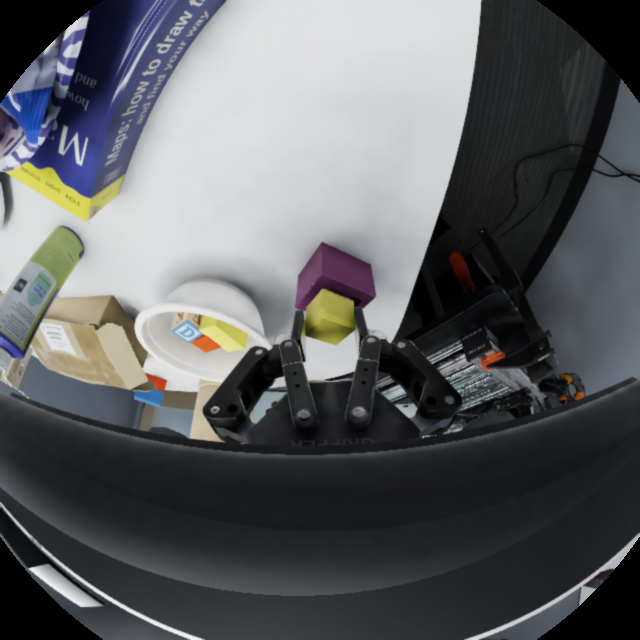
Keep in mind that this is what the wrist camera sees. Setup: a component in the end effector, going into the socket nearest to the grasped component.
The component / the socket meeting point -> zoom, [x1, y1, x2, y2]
[250, 230, 370, 350]
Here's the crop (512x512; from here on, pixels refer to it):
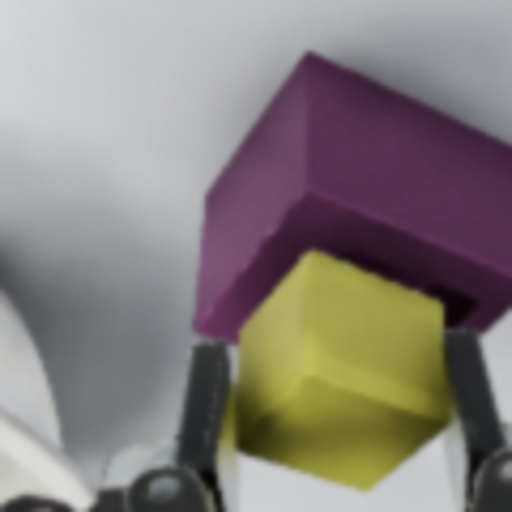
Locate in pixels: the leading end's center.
(340, 314)
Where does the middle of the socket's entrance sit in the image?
(376, 317)
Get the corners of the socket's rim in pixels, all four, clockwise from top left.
(348, 247), (482, 301), (401, 378), (274, 333)
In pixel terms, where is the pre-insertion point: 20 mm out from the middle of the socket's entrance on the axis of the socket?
(380, 400)
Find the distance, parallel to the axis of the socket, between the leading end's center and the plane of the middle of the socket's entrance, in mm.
7.3 mm
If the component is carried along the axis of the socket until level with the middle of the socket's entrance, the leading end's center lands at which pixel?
(339, 285)
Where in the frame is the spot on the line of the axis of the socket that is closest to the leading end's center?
(378, 346)
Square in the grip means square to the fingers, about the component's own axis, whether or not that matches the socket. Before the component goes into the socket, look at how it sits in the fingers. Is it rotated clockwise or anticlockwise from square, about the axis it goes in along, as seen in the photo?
It's rotated clockwise from square.
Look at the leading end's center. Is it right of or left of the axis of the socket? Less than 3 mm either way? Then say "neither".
left
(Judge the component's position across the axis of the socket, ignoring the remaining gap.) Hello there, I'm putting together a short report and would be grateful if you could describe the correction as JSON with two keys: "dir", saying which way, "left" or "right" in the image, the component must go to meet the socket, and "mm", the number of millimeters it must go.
{"dir": "right", "mm": 7.1}
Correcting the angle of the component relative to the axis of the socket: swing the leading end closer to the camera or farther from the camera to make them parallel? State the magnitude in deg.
0°
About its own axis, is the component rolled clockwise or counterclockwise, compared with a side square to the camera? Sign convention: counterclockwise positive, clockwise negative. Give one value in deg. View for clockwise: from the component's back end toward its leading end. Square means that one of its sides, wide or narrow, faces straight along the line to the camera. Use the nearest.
-31
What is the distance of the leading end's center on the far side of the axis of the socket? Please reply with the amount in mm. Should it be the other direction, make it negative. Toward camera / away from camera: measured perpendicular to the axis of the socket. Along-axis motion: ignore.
-10.1
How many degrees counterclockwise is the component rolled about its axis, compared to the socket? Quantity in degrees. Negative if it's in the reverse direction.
-1
